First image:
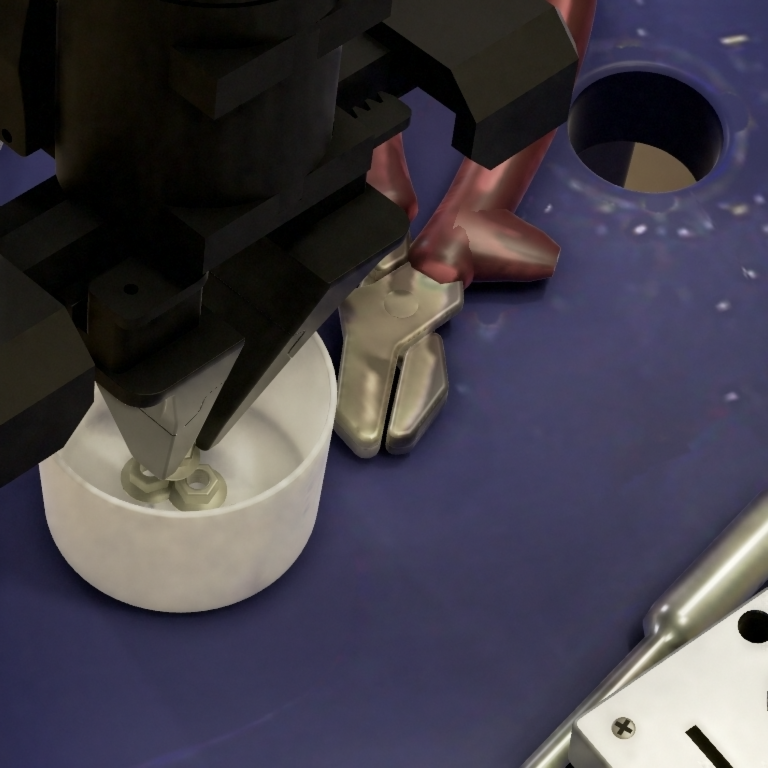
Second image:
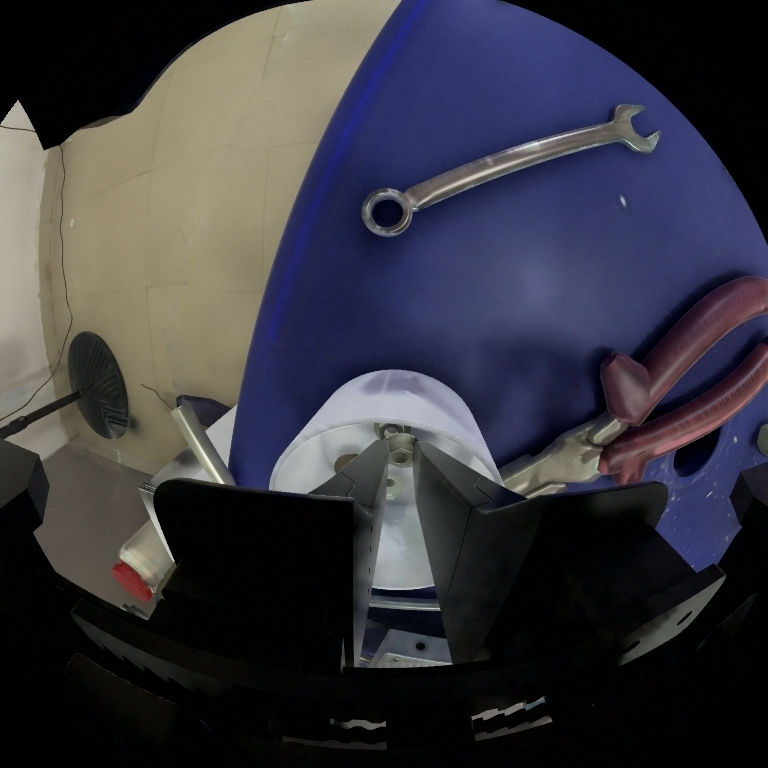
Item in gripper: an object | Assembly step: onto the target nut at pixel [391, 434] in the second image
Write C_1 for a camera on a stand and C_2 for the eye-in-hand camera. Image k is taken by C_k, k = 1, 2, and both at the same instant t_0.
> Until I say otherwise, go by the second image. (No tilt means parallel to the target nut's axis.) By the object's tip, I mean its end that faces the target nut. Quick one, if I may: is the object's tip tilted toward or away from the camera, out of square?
Toward
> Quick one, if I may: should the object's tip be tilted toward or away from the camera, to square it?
Away
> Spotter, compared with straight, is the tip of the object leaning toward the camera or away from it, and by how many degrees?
Toward the camera, 12°
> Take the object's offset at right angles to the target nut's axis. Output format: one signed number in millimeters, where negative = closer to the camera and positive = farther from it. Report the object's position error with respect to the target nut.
2.3
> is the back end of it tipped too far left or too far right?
right
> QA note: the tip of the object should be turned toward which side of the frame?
Right
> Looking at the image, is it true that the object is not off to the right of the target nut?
No
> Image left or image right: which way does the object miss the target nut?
Image right
